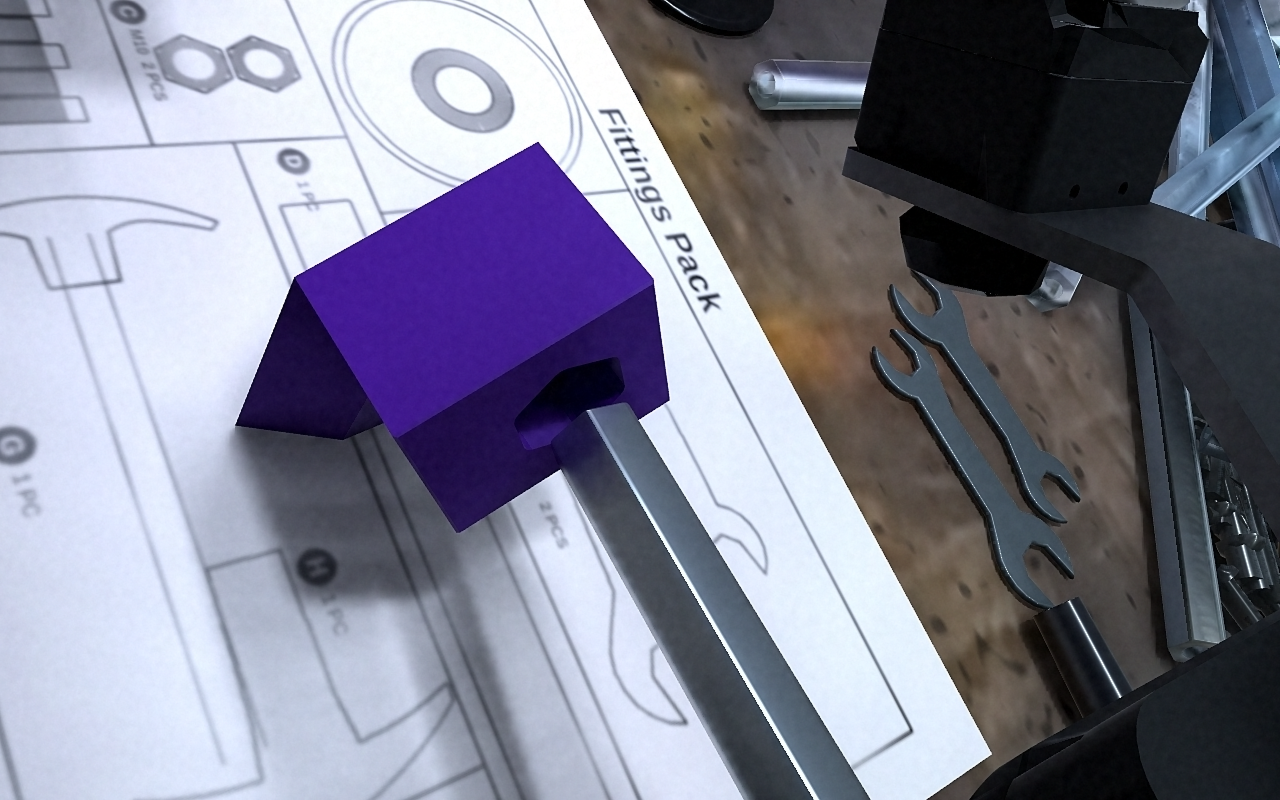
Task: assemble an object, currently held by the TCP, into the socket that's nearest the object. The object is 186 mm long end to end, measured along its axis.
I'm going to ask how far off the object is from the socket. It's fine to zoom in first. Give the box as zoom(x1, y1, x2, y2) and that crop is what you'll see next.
zoom(400, 290, 860, 750)
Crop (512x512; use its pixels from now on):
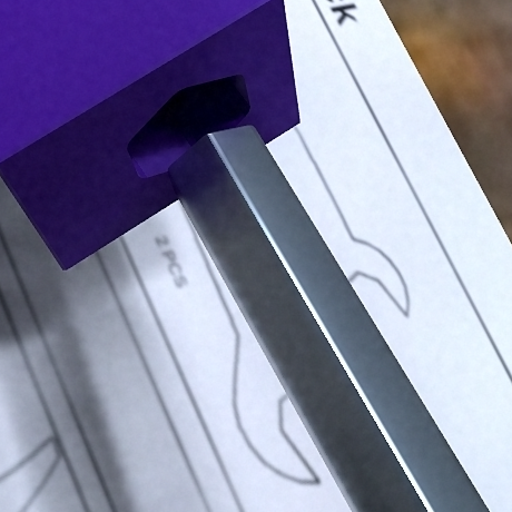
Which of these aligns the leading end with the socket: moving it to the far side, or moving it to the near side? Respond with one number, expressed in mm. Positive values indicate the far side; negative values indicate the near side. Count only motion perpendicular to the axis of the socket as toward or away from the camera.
-6.8
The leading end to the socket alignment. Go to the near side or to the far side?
Near side
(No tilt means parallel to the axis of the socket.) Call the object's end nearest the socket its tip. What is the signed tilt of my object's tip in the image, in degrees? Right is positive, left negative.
5.4°
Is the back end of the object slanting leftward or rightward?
It slants leftward.
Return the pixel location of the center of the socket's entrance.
[190, 127]
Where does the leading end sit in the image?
[213, 157]
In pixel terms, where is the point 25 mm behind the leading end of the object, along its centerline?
[284, 280]
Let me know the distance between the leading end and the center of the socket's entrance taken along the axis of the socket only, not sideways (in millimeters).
3.5
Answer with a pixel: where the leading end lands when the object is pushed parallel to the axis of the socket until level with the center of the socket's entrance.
[202, 142]
